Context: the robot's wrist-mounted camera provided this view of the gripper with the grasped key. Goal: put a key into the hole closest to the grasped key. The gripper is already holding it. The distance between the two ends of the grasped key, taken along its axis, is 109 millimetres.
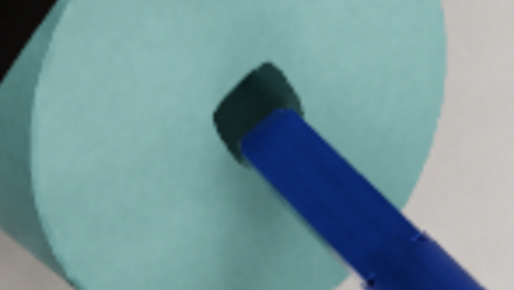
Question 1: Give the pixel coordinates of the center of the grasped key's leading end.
(268, 138)
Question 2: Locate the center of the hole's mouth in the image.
(259, 116)
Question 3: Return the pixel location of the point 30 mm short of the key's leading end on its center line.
(408, 276)
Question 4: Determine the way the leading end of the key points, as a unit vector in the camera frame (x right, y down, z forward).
[-0.50, -0.55, 0.67]
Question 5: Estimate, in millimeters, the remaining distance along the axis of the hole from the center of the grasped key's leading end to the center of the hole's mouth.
3.2 mm
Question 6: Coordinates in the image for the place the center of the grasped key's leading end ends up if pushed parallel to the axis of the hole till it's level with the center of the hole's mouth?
(253, 130)
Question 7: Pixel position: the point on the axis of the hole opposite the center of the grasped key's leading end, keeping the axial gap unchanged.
(273, 123)
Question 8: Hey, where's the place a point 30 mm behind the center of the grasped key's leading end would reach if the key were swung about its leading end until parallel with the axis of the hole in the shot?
(430, 225)
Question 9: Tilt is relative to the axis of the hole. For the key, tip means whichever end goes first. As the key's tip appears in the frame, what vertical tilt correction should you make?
Tip tilted down
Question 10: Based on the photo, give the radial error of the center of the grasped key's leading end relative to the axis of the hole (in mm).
1.8 mm
